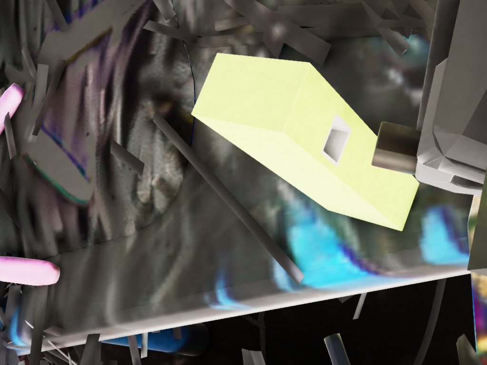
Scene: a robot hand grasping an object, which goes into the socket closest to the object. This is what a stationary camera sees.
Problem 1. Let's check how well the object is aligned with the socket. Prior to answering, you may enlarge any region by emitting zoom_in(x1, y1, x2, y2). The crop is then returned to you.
zoom_in(290, 50, 450, 210)
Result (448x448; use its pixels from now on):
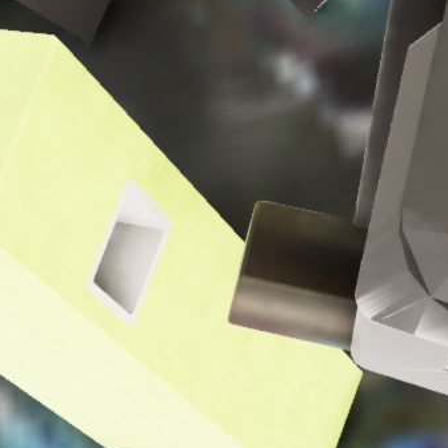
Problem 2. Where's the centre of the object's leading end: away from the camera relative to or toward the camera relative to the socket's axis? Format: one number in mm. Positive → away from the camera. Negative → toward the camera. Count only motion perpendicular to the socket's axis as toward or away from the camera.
-3.5
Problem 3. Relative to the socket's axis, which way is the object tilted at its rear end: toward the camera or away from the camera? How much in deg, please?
27.4° away
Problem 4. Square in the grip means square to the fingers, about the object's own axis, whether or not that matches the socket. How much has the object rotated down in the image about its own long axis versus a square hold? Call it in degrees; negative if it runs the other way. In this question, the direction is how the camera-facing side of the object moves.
-14.2
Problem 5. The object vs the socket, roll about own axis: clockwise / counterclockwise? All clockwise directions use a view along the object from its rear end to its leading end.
Clockwise
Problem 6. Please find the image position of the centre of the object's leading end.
(241, 262)
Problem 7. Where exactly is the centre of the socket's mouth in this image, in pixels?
(130, 253)
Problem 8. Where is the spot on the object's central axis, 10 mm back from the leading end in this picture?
(330, 281)
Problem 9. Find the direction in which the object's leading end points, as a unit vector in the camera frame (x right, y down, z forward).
[-0.95, -0.23, 0.19]
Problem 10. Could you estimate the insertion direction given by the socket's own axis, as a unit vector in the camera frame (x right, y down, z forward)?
[-0.76, -0.21, 0.62]
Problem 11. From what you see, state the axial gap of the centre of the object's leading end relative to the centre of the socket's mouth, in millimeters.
16.2
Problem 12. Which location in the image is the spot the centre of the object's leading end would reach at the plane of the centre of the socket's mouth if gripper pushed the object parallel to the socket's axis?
(118, 238)
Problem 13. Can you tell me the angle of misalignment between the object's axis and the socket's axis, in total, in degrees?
27.4
